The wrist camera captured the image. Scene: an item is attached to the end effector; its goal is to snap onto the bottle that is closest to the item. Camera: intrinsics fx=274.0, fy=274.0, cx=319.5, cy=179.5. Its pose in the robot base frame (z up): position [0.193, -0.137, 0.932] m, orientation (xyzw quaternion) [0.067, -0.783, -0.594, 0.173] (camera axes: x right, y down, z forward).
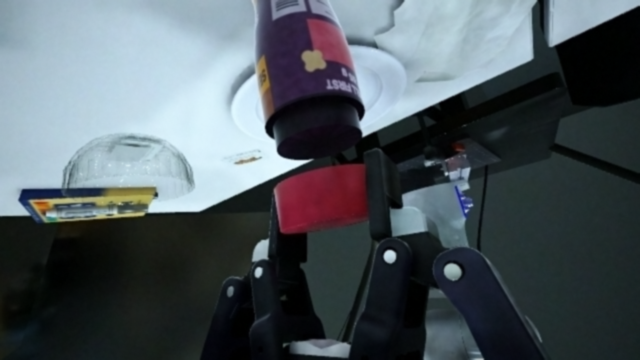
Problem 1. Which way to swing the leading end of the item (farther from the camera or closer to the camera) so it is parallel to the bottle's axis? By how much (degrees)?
0 degrees
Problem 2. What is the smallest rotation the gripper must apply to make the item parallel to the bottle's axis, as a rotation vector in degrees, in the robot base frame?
[0, -1, 0]
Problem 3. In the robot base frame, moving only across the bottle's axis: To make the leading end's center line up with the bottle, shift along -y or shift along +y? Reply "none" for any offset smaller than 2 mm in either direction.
none
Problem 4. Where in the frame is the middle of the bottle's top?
[319, 144]
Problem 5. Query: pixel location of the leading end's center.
[326, 181]
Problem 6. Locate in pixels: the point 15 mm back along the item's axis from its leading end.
[332, 213]
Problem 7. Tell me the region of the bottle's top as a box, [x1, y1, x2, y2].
[276, 124, 362, 160]
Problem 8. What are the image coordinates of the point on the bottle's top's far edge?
[322, 157]
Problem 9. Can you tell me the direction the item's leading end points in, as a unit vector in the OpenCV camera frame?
[-0.18, -0.95, 0.24]
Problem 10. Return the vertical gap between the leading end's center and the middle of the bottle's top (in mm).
19
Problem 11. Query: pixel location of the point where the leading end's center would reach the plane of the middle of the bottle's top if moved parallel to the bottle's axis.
[319, 145]
